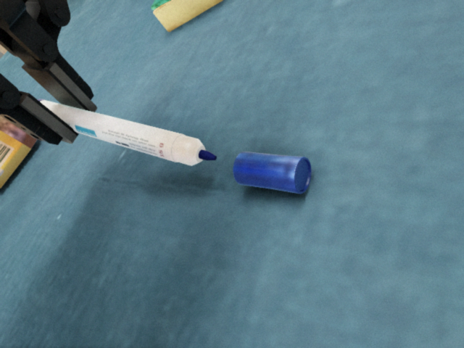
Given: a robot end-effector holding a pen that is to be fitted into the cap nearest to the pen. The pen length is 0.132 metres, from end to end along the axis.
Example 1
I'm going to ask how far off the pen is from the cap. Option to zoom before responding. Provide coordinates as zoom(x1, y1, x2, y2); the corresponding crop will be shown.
zoom(150, 80, 290, 220)
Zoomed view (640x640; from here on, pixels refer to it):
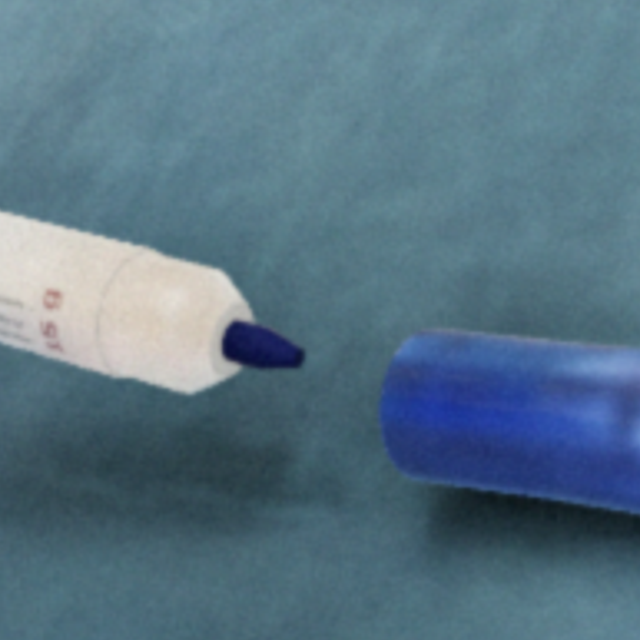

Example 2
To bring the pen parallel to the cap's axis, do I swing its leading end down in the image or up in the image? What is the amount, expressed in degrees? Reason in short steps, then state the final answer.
Leading end at [299, 358]
30 mm back along its center line: [65, 294]
If it were straight, that would be at [104, 338]
The difference has a component of 37.8 px up in the image
At about 9.01 px/mm, that's 37.8 / 9.01 = 4.2 mm
Its back end leans asin(4.2 / 30) = 8° that way, so its leading end points down in the image
Answer: 8° up

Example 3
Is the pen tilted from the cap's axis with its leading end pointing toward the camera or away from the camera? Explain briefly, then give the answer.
Leading end at [299, 358]
30 mm back along its center line: [65, 294]
If it were straight, that would be at [104, 338]
The difference has a component of 50.3 px toward the camera
At about 7.13 px/mm, that's 50.3 / 7.13 = 7.1 mm
Its back end leans asin(7.1 / 30) = 14° that way, so its leading end points away from the camera
Answer: away

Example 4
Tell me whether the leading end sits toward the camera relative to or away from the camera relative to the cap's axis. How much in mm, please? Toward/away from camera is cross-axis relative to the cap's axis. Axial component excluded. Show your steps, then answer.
Leading end at [299, 358], cap at [425, 404]
Gap along the axis ≈ 11.3 mm
Pushed straight in, it lands at [387, 367]
Its miss has a component of 42.6 px toward the camera
Scale that way ≈ 6.32 px/mm
Offset = 42.6 / 6.32 = 6.7 mm
Answer: 6.7 mm toward
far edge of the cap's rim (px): [466, 408]
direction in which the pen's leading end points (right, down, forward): [0.87, 0.25, -0.42]
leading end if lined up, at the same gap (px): [339, 393]
